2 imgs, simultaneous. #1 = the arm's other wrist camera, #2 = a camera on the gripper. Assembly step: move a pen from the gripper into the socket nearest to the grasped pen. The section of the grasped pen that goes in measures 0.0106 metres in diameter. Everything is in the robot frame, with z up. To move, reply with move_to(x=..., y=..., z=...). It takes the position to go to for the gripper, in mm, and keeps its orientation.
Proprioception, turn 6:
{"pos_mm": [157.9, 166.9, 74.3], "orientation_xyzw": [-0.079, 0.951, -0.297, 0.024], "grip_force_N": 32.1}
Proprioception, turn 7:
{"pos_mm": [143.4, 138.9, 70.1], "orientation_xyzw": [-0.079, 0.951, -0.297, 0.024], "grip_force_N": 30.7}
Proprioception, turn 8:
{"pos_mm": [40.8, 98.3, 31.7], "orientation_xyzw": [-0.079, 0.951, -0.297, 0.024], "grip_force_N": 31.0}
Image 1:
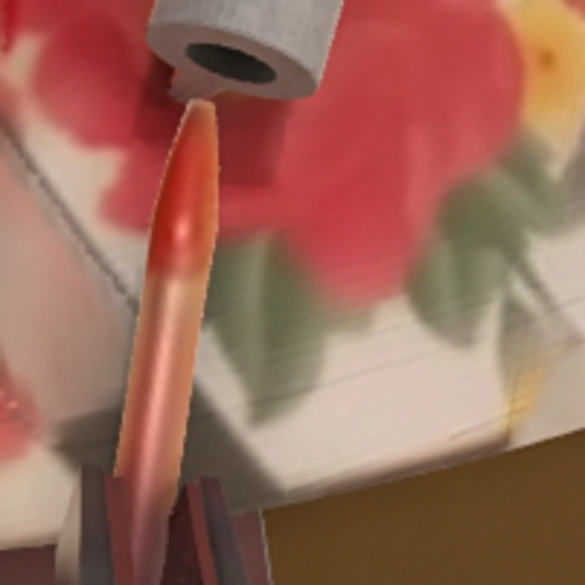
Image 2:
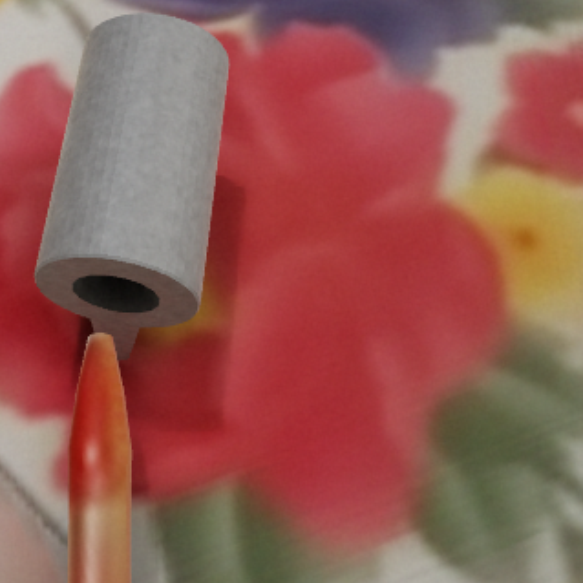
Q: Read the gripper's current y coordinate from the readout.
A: 98.3

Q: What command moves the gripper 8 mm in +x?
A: move_to(x=48.8, y=98.3, z=31.7)

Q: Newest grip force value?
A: 31.0 N

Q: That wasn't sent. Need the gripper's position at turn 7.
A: [143.4, 138.9, 70.1]
